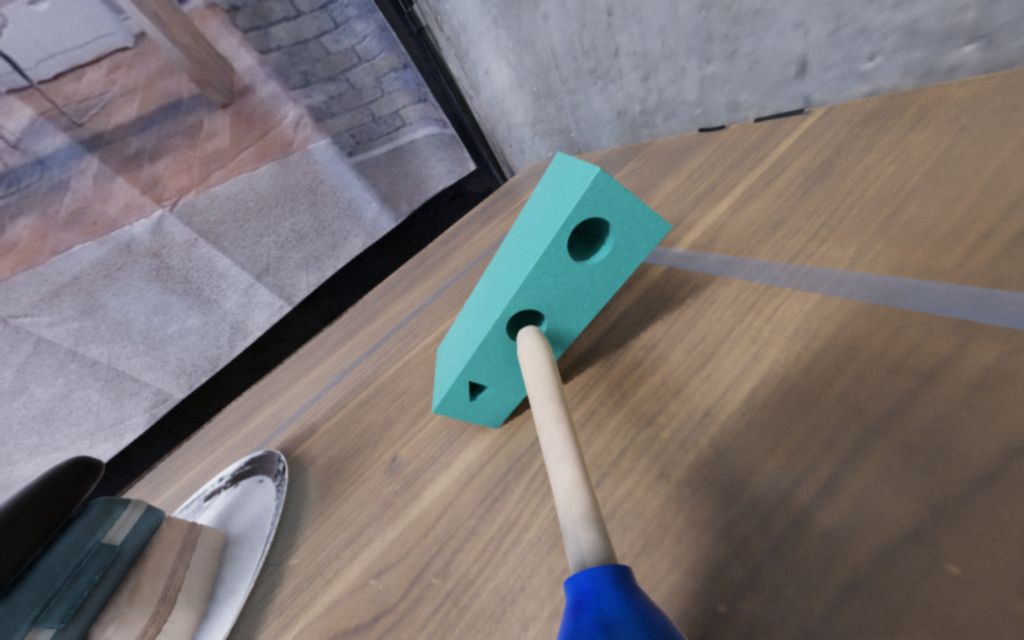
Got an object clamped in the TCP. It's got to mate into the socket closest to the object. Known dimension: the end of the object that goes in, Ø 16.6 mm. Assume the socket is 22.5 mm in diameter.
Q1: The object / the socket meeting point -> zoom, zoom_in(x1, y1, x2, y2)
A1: zoom_in(470, 270, 620, 420)
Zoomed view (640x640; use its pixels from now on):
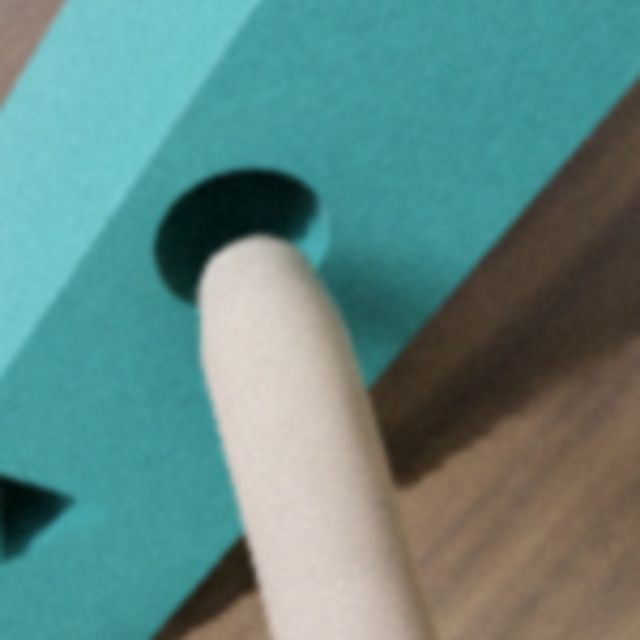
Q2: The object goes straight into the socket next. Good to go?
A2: Yes. It's lined up and straight, so push it straight in.
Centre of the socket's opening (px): (242, 243)
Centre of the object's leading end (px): (253, 272)
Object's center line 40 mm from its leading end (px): (322, 519)
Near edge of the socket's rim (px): (219, 173)
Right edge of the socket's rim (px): (328, 216)
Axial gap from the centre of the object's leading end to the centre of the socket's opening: 6 mm
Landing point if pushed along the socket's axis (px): (244, 243)
